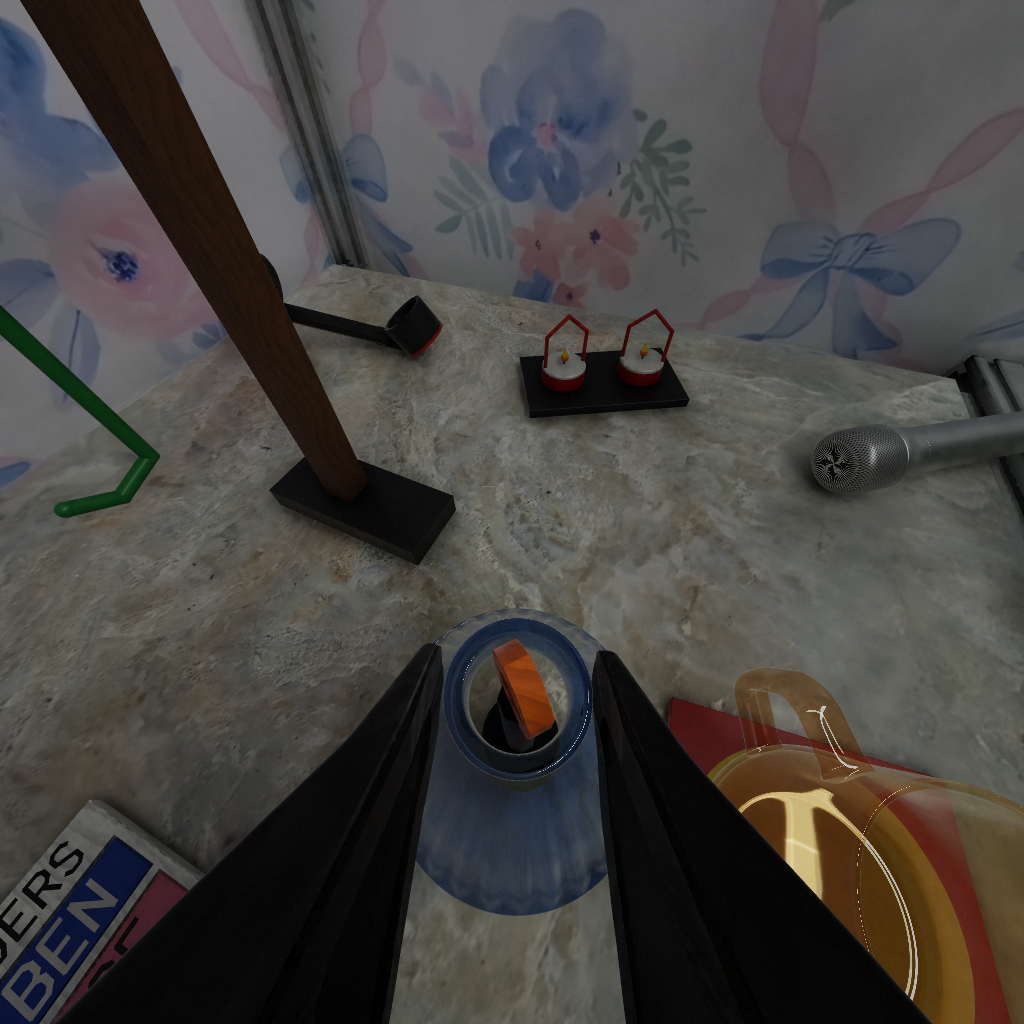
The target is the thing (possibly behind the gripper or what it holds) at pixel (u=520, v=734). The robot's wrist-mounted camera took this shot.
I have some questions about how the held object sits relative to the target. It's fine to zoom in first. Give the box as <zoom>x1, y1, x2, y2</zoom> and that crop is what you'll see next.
<zoom>200, 534, 690, 1024</zoom>
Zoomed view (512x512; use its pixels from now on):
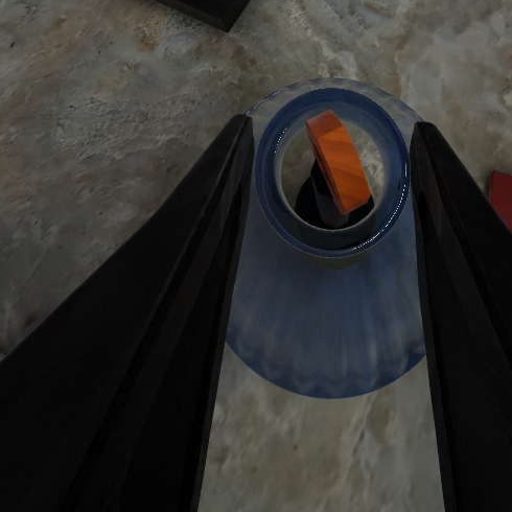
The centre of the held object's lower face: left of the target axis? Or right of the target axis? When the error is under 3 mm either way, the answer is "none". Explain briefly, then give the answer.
Bottom at (330, 208), target at (334, 209)
Gap along the axis ≈ 1.5 mm
Pushed straight on, it lands at (330, 209)
Its miss has a component of 4.4 px left
Scale that way ≈ 2.77 px/mm
Offset = 4.4 / 2.77 = 1.6 mm
=> none
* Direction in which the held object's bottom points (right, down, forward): [0.00, 0.57, 0.82]
